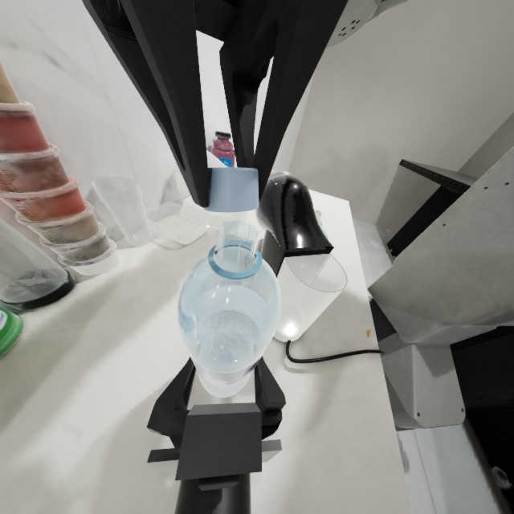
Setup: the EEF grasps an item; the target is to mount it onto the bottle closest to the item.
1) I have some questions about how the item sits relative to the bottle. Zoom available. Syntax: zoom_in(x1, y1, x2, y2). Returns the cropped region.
zoom_in(180, 120, 300, 240)
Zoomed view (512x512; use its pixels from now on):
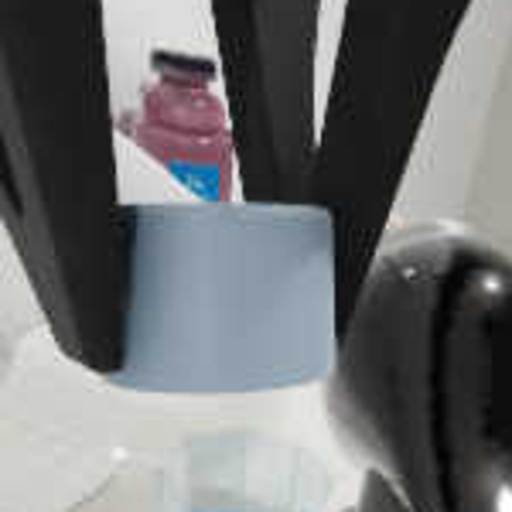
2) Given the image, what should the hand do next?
Swing the item's rear end 8° to the right and 15° nearer to the camera, pivoting on its leading end. Shift the item 4.3 mm to the right and 8.6 mm nearer to the camera. Then slide it straight on.
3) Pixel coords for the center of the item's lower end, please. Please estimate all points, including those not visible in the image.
x=220, y=370
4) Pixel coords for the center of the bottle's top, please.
x=248, y=472
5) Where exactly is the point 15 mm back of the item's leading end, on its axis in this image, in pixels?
x=209, y=232
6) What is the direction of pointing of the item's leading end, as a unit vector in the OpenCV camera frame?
[0.00, 0.88, 0.47]
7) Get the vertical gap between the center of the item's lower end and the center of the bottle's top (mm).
9.0 mm
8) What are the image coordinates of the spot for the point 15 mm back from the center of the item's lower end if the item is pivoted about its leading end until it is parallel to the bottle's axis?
x=226, y=239
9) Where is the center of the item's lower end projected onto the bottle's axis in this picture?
x=254, y=407
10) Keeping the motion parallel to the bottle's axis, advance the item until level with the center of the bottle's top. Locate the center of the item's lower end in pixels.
x=217, y=433
